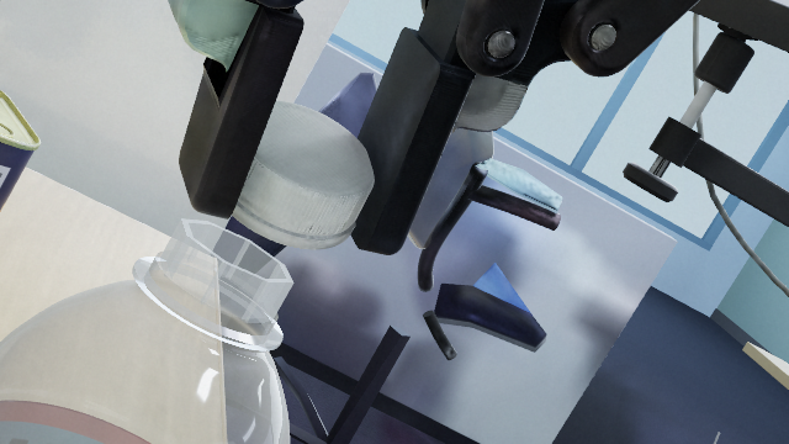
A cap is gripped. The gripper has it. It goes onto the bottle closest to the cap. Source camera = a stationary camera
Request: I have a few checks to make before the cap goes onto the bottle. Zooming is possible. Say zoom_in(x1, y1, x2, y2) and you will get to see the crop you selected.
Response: zoom_in(110, 20, 400, 310)
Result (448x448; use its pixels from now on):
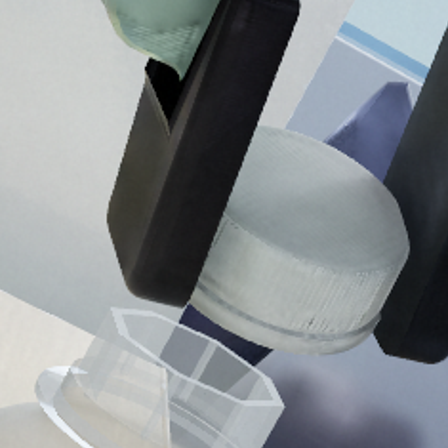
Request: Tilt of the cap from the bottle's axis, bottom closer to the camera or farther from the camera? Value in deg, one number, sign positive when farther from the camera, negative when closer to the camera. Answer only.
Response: 22
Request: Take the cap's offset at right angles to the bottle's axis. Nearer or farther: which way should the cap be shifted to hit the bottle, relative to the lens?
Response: Nearer
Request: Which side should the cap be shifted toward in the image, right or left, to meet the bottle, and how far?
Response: Left, 2.3 mm
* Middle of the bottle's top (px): (197, 357)
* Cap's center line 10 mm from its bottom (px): (299, 209)
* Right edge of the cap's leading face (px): (373, 328)
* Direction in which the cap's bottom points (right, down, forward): [-0.43, 0.73, 0.52]
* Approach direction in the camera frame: [-0.49, 0.85, 0.16]
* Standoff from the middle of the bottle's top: 1.22 cm
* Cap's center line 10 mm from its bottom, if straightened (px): (306, 201)
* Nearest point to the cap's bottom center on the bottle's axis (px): (246, 268)
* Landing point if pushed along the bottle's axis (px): (218, 360)
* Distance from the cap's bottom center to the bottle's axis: 0.42 cm
